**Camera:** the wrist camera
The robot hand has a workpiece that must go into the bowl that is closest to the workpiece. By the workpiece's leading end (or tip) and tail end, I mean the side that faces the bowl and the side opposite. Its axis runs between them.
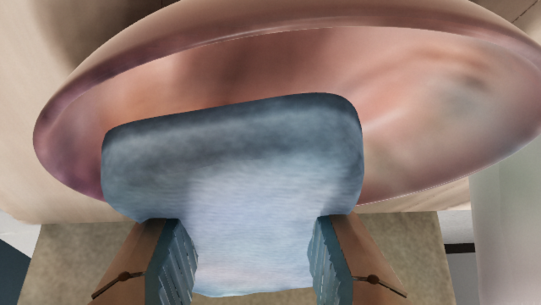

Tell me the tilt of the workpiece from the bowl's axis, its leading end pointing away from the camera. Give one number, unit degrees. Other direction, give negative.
11.9
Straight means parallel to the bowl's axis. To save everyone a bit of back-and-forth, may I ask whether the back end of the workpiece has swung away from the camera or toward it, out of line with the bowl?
Toward
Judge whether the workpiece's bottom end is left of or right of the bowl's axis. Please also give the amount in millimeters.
left, 20.1 mm
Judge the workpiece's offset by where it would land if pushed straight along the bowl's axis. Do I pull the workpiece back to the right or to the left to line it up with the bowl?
right
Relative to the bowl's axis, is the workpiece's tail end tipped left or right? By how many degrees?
left, 0.7°
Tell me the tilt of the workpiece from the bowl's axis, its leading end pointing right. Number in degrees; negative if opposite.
0.7
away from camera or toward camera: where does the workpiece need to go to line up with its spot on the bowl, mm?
away from camera, 18.2 mm
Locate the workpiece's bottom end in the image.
[249, 202]
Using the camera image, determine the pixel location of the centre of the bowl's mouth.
[295, 166]
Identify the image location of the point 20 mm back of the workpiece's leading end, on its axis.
[251, 251]
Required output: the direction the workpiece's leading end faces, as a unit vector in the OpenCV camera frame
[-0.06, -0.85, 0.53]
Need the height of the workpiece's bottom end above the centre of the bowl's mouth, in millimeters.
18.9 mm
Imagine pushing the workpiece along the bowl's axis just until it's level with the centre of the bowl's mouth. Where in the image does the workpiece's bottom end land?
[246, 156]
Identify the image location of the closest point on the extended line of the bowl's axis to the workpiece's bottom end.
[299, 208]
